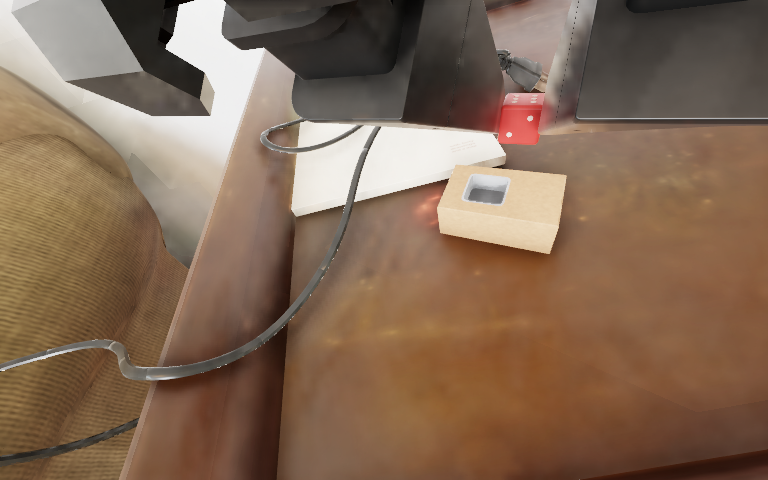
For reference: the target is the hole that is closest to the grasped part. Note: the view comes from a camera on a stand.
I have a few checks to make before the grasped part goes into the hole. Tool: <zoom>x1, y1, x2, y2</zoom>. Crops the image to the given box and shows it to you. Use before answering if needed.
<zoom>430, 90, 580, 240</zoom>
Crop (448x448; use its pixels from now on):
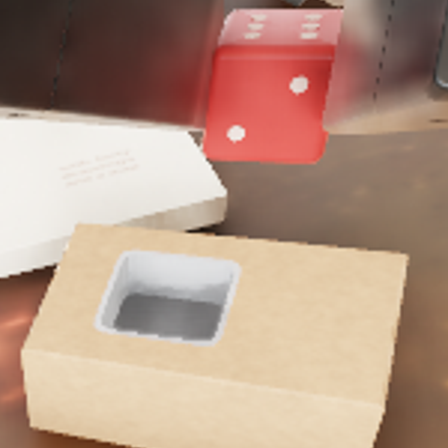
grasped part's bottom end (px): (265, 141)
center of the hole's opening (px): (167, 295)
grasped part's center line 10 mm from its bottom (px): (277, 61)
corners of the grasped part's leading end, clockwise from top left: (215, 116), (329, 119), (321, 169), (198, 162)
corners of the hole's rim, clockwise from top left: (125, 252), (236, 264), (213, 343), (97, 327)
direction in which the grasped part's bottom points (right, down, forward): [0.14, 0.74, 0.66]
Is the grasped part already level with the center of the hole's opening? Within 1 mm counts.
no
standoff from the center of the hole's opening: 24.8 mm
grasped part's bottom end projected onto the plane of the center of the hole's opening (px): (245, 285)
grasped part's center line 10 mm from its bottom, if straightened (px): (274, 68)
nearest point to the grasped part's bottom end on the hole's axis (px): (174, 156)
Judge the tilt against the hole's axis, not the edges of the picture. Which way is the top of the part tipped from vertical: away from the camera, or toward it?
away
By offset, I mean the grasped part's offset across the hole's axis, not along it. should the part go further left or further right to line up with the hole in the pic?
further left
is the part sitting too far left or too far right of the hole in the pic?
too far right
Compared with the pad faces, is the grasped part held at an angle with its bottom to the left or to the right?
left
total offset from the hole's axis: 11.1 mm
